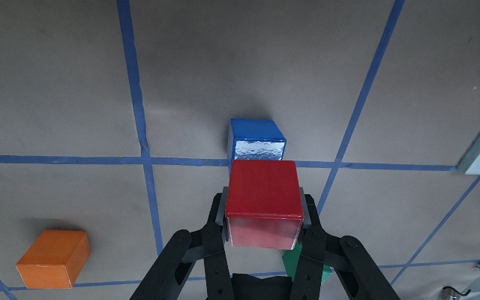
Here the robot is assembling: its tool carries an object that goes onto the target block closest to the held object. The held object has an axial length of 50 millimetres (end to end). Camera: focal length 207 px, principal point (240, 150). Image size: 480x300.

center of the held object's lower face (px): (262, 178)
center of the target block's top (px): (257, 162)
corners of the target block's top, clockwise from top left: (234, 137), (287, 140), (277, 182), (229, 182)
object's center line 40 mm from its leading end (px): (262, 221)
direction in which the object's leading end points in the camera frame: [0.07, -0.68, 0.73]
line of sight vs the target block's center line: 35 degrees
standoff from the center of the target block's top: 22.3 mm
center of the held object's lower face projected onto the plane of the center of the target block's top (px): (257, 163)
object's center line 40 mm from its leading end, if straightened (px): (274, 213)
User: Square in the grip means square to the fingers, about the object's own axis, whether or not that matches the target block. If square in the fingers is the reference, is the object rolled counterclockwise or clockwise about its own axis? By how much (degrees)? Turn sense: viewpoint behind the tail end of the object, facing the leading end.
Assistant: clockwise, 3 degrees
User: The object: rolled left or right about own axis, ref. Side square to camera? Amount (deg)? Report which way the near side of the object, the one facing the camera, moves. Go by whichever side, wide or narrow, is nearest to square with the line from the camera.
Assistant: right, 2 degrees
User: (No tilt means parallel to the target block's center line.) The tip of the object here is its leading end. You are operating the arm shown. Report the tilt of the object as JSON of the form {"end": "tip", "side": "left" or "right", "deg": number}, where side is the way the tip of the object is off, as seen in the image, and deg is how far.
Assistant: {"end": "tip", "side": "right", "deg": 14}
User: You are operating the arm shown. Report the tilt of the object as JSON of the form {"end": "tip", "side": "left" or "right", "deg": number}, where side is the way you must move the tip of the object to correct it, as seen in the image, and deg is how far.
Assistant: {"end": "tip", "side": "left", "deg": 14}
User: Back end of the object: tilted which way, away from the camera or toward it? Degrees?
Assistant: Away from the camera, 10°
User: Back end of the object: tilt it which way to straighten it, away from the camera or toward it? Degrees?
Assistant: Toward the camera, 10°
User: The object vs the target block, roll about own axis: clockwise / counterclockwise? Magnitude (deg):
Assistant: counterclockwise, 9 degrees
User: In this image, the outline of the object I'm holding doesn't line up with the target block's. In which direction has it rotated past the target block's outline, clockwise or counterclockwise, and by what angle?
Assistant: Counterclockwise, 9°.
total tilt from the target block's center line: 17 degrees
